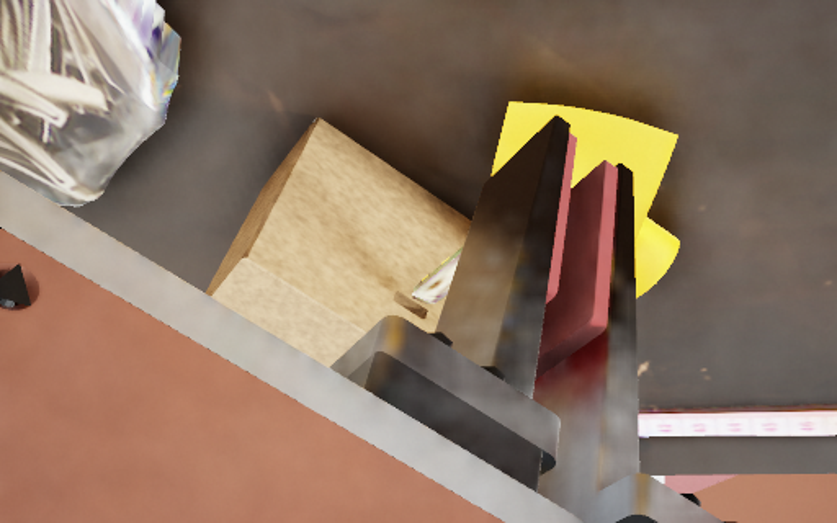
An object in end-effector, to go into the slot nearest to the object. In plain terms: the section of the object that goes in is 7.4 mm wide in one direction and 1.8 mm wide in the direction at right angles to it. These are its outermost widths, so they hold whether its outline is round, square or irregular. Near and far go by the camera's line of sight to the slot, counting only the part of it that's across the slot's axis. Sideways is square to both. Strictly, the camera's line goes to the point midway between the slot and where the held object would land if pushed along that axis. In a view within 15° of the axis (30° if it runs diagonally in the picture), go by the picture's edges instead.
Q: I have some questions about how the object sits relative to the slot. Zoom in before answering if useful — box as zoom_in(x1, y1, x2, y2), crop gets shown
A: zoom_in(330, 210, 500, 380)
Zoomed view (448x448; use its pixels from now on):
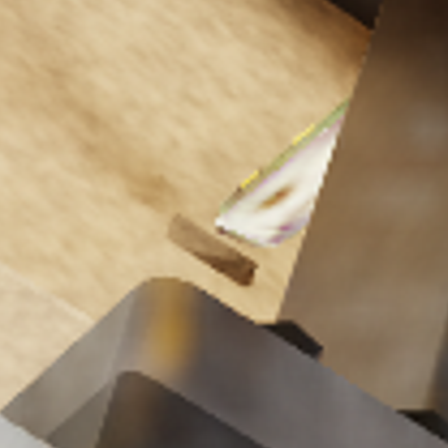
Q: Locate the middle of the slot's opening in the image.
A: (211, 251)
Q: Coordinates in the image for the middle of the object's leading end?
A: (237, 236)
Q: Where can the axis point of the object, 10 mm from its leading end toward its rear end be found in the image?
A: (301, 185)
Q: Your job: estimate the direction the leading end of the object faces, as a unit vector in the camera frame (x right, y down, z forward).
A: [-0.53, 0.46, 0.71]
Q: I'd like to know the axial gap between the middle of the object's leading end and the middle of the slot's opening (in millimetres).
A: 3.2 mm
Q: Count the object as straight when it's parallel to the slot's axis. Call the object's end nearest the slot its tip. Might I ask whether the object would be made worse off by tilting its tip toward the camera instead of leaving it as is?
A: No
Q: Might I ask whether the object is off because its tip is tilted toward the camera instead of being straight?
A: No
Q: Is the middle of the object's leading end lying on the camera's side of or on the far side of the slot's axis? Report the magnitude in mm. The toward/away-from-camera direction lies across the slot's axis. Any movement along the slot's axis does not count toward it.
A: Far side, 0.2 mm
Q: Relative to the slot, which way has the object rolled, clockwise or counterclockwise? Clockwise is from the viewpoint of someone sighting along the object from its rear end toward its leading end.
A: Counterclockwise
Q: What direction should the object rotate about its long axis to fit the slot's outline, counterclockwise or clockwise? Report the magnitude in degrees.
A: Clockwise, 13°
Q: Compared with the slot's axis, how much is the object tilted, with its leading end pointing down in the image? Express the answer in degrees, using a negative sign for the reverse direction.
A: -2
